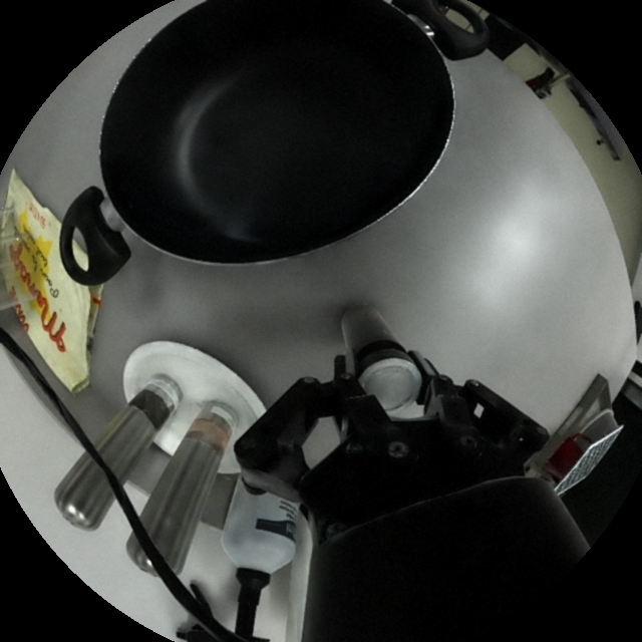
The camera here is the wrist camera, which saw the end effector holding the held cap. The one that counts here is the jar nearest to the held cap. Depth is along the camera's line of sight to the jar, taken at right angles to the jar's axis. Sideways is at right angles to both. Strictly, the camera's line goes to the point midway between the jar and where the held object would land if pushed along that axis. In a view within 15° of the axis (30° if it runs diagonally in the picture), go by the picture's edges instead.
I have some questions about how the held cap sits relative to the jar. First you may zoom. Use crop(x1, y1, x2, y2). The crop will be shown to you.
crop(310, 330, 420, 440)
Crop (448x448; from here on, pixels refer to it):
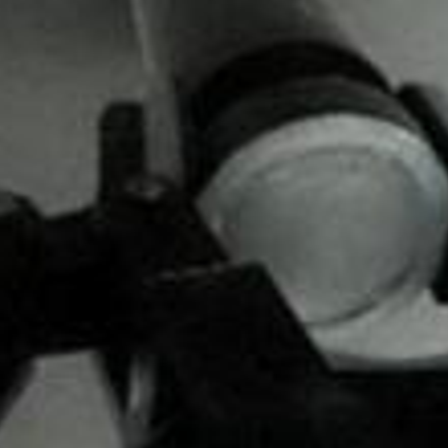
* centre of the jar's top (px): (288, 150)
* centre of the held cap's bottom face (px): (305, 195)
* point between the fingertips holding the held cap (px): (280, 125)
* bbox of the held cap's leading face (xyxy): [174, 77, 429, 298]
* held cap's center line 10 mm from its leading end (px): (318, 231)
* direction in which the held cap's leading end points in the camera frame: [0.03, -0.32, 0.95]
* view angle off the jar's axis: 32.9 degrees
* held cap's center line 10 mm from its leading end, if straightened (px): (320, 232)
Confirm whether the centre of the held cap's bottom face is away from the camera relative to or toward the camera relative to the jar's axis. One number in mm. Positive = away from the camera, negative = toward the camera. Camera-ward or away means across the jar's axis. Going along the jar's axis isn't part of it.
0
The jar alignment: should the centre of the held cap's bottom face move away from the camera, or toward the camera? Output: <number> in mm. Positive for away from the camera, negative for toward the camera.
0
